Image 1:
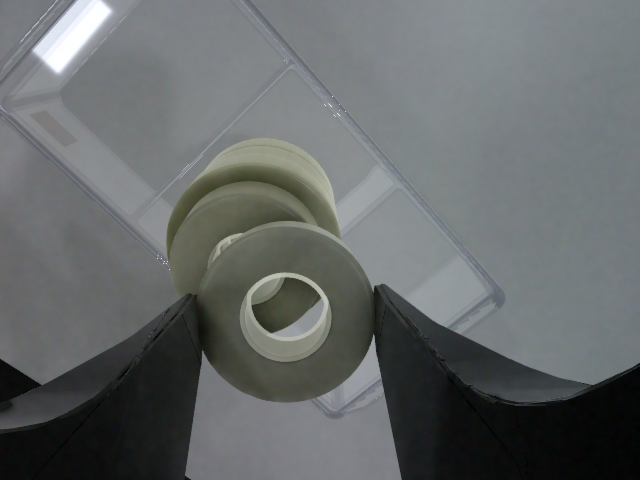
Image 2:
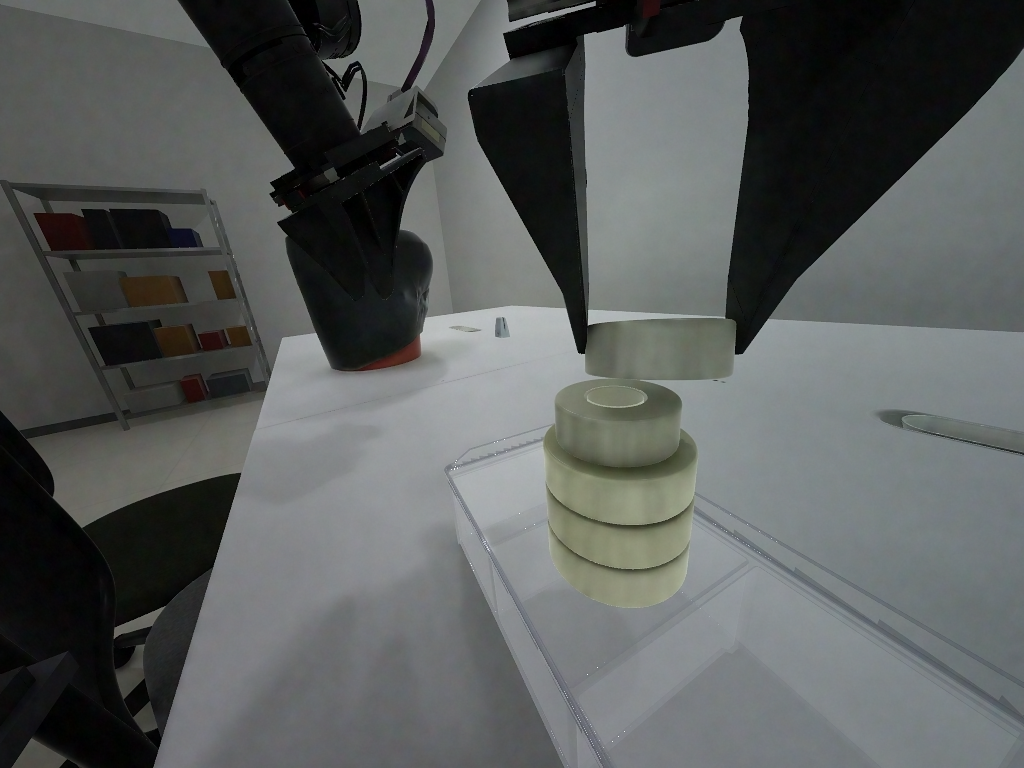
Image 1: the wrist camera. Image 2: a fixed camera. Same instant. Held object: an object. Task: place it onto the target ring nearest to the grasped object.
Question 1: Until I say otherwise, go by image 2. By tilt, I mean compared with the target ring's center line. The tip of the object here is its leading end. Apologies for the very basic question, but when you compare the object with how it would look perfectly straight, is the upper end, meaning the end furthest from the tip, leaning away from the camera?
Yes
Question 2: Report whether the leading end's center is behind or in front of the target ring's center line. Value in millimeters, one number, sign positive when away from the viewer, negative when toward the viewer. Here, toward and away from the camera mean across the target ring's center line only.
-5
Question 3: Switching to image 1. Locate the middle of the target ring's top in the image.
(246, 270)
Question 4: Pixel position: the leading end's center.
(287, 301)
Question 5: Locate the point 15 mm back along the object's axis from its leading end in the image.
(286, 314)
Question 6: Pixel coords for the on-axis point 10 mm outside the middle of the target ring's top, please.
(243, 283)
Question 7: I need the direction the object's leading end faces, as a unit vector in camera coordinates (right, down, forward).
[-0.03, -0.13, 0.99]
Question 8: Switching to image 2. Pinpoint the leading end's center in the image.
(653, 374)
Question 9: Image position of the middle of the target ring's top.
(614, 395)
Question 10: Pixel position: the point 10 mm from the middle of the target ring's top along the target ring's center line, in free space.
(615, 371)
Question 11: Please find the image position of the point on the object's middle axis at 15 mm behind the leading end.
(654, 331)
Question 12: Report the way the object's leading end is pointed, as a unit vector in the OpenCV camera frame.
[0.01, 0.99, 0.11]
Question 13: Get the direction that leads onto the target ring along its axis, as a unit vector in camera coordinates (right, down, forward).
[0.08, 0.95, 0.31]
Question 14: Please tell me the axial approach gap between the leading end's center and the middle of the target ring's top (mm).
10 mm
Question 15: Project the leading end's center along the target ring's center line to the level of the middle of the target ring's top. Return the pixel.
(651, 401)
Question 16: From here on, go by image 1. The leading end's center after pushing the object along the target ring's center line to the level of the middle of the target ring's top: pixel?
(288, 286)
